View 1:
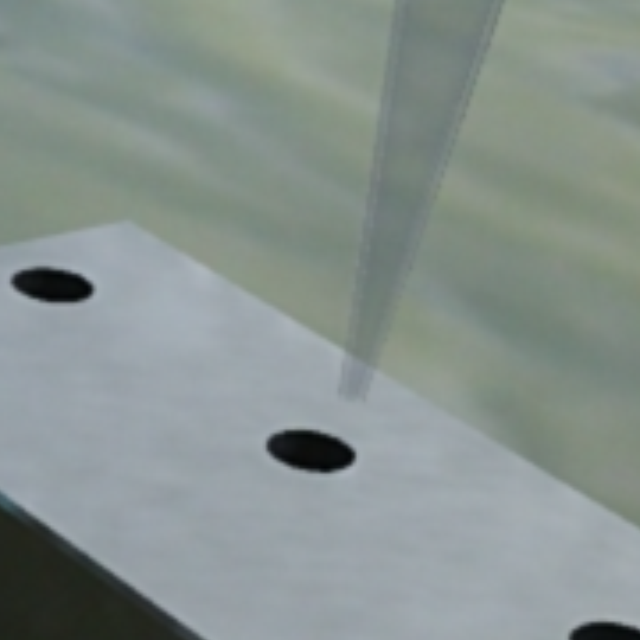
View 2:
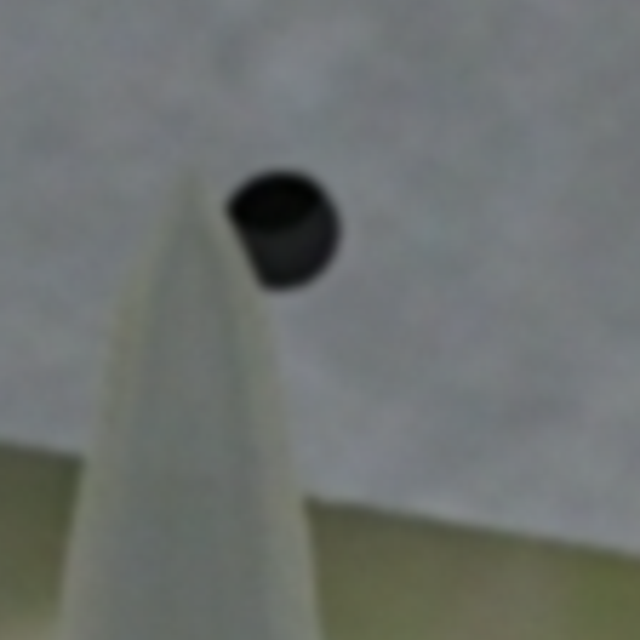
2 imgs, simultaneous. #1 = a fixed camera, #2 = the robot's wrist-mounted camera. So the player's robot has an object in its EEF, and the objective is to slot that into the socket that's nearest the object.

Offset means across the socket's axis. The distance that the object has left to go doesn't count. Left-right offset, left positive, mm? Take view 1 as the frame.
-2 mm
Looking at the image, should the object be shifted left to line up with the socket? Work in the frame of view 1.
Yes
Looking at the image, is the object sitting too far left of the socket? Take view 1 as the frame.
No
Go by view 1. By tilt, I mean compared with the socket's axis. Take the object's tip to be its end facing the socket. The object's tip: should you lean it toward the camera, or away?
away
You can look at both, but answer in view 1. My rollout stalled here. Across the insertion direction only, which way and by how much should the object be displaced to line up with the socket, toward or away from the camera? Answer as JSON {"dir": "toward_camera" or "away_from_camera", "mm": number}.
{"dir": "away_from_camera", "mm": 6}
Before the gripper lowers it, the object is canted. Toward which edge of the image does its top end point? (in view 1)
Right
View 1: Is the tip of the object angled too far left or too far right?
Too far left
